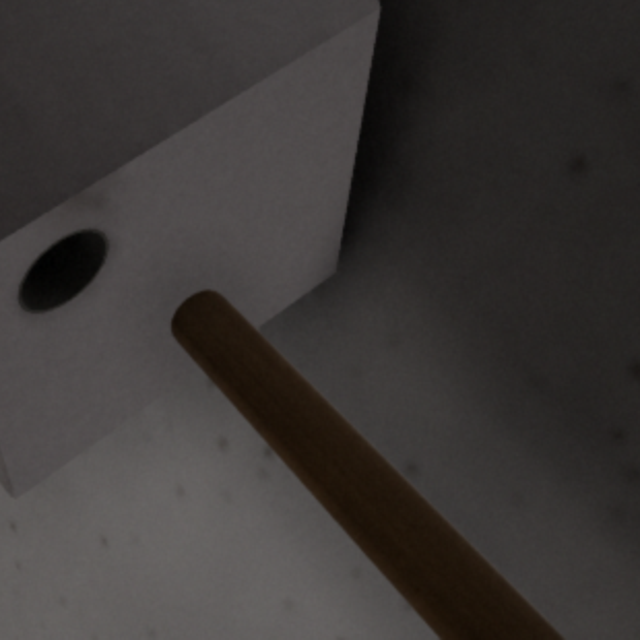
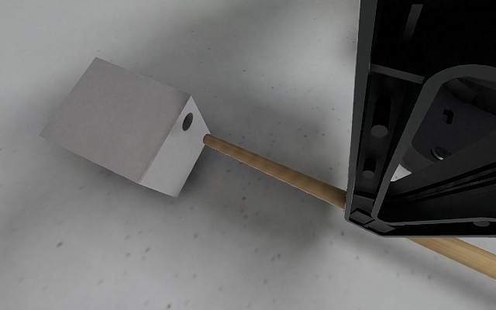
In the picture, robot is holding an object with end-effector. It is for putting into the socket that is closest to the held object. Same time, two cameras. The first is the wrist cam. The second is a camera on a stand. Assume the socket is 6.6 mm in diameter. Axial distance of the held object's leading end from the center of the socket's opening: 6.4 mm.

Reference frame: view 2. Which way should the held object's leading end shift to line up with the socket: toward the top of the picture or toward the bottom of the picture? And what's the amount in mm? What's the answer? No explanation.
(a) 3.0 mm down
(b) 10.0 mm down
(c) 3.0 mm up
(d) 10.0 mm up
c

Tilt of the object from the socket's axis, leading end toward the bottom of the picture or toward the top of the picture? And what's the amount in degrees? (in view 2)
Up, 0.9°

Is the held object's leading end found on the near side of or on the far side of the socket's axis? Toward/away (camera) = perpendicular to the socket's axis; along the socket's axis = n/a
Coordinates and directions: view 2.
Far side

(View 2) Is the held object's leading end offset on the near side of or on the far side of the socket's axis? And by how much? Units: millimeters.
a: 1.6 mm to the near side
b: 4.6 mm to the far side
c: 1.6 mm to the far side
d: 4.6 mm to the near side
b

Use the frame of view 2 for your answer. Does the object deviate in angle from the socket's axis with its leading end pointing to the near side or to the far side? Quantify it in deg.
Far side, 0.5°

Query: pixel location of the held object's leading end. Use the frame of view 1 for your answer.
(189, 307)

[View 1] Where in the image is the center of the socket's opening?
(64, 271)

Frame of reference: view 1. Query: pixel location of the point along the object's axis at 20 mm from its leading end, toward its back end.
(400, 531)

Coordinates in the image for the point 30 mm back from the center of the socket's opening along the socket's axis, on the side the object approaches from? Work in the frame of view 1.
(383, 621)

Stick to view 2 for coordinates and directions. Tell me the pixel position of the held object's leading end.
(204, 137)

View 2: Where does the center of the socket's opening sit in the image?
(187, 121)

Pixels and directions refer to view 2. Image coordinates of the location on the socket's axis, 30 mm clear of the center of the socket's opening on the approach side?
(265, 154)

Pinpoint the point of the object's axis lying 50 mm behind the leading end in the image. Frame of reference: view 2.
(333, 195)

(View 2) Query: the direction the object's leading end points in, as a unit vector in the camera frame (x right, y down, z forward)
[-0.90, -0.40, 0.16]

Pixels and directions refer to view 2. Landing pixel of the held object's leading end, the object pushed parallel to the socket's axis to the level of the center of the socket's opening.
(189, 131)

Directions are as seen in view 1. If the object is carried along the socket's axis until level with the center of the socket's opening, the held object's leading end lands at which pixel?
(129, 245)

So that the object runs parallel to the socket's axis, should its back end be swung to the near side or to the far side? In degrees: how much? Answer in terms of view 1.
Near side, 0.8°
